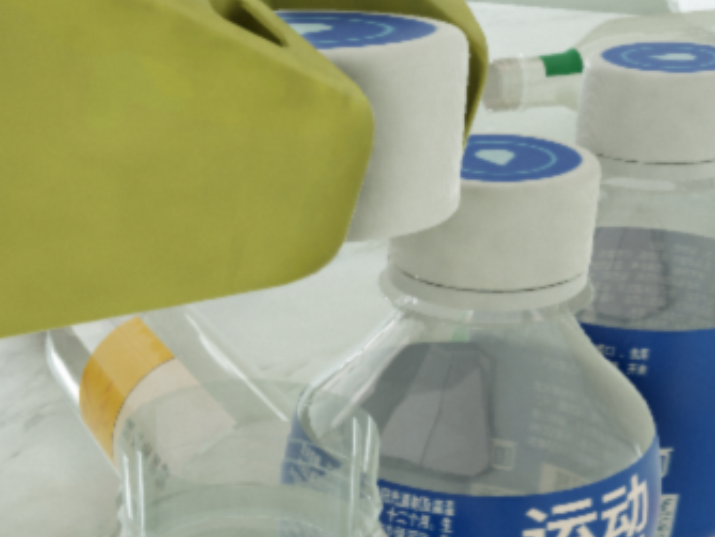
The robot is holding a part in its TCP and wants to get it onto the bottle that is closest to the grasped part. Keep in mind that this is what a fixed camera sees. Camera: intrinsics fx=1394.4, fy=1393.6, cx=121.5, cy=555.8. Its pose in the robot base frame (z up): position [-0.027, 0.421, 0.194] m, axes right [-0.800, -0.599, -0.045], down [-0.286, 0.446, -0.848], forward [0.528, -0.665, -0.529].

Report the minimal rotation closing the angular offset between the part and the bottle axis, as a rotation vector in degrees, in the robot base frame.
[-4, -1, 0]
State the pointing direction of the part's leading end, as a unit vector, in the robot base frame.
[-0.02, 0.07, -1.00]
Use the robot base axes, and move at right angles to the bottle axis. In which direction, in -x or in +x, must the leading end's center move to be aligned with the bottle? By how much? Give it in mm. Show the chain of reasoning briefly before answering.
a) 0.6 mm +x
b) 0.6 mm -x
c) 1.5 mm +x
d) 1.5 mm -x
Move right ≈ -3.9 mm, along [-0.85, -0.52, 0.00]
Move away from the camera ≈ -3.4 mm, along [0.52, -0.85, 0.00]
x: -3.9 × -0.85 + -3.4 × 0.52 = 1.5 mm
Final answer: c
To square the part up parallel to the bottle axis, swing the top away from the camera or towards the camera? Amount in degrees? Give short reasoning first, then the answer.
If it were straight, the part would be seen about 72° from end-on
It's seen about 76° from end-on
Its top leans 76 - 72 = 4° away from the camera, so its leading end points towards the camera
Final answer: Towards, 4°
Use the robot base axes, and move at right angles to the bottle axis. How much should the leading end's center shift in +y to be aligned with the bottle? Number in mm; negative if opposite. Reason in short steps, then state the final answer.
Move right ≈ -3.9 mm, along [-0.85, -0.52, 0.00]
Move away from the camera ≈ -3.4 mm, along [0.52, -0.85, 0.00]
y: -3.9 × -0.52 + -3.4 × -0.85 = 4.9 mm
Final answer: +4.9
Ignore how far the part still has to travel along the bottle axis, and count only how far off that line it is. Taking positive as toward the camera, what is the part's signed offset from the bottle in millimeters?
-3.4 mm
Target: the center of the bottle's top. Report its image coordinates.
[247, 433]
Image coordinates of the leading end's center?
[289, 201]
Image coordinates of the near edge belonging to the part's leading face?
[292, 245]
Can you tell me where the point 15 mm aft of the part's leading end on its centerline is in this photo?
[295, 31]
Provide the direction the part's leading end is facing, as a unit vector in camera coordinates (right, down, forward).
[0.02, 0.88, 0.47]
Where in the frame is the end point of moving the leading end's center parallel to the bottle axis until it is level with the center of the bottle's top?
[285, 418]
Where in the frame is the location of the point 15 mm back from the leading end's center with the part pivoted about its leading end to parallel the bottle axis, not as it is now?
[293, 34]
